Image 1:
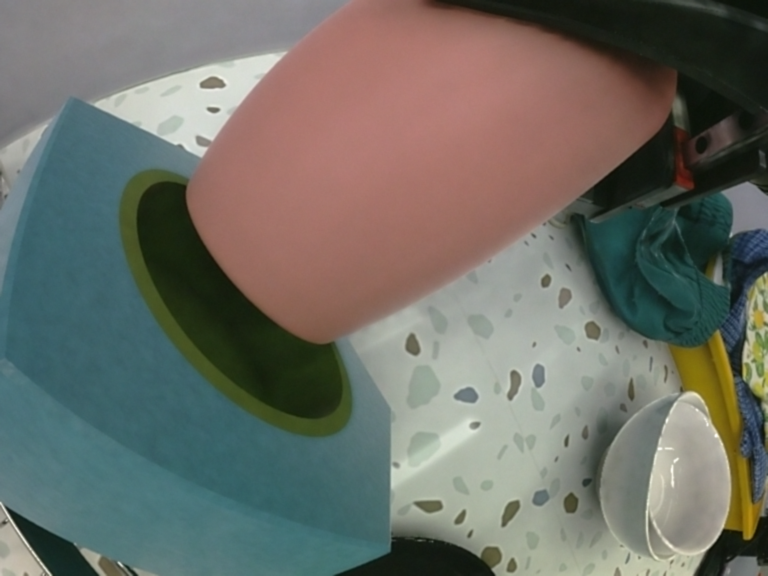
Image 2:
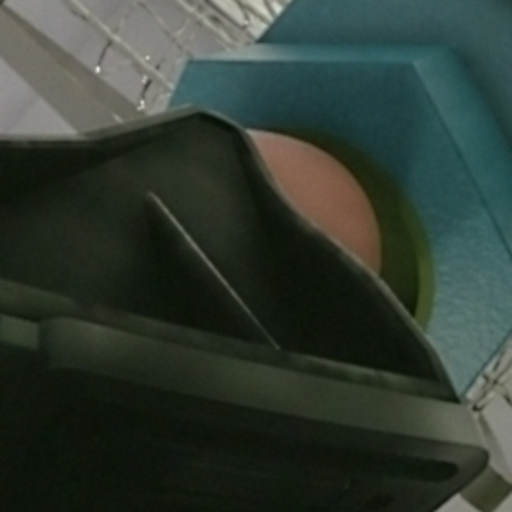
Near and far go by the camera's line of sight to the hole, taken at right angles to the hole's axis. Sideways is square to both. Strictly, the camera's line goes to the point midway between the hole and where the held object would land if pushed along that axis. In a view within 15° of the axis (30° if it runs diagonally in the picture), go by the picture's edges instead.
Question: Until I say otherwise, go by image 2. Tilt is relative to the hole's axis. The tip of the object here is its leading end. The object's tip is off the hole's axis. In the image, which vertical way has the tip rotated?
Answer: Down

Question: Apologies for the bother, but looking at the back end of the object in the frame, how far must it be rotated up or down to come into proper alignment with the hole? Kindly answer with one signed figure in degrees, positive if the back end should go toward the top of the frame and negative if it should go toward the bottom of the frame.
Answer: -2°

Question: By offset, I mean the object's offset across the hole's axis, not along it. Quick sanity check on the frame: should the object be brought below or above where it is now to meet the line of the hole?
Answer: Below

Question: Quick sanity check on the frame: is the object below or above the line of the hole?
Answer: Above

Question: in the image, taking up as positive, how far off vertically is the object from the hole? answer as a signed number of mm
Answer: +8 mm
